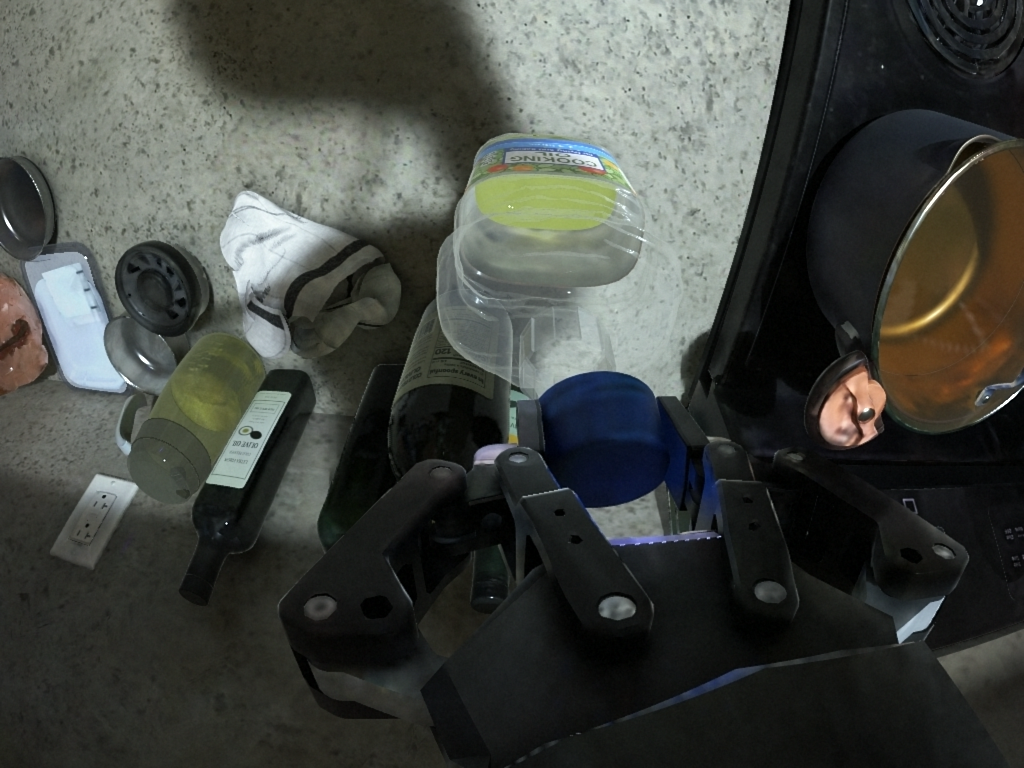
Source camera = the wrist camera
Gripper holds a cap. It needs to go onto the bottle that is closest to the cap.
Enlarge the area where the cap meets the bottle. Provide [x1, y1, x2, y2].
[440, 240, 710, 510]
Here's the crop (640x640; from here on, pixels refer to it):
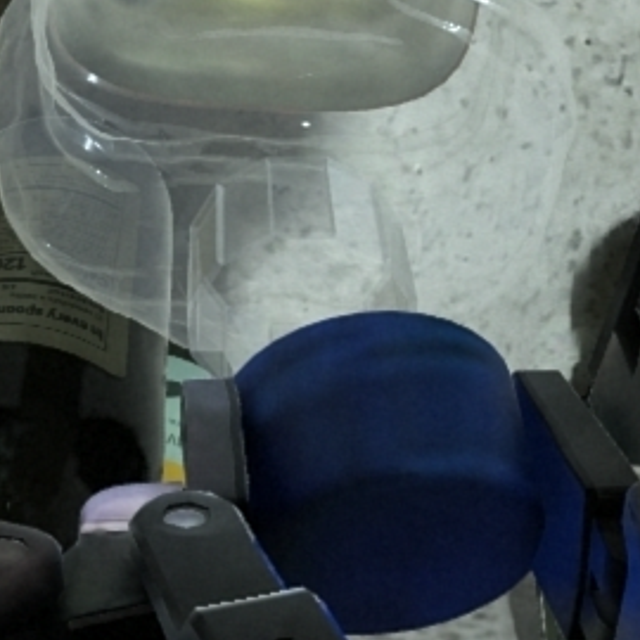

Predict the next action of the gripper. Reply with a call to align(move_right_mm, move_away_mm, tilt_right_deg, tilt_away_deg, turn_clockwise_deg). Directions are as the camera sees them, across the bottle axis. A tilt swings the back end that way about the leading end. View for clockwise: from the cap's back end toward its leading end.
align(-8.1, 0.3, -1, -11, 0)
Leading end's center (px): [366, 405]
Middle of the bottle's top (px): [302, 327]
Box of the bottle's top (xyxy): [187, 231, 417, 413]
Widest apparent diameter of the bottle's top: 230 px
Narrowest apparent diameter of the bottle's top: 182 px
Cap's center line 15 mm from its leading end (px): [379, 493]
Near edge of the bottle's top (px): [289, 229]
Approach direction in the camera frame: [0.03, -0.62, 0.78]
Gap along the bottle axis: 2.0 cm
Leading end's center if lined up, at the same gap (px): [309, 413]
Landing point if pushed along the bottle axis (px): [354, 320]
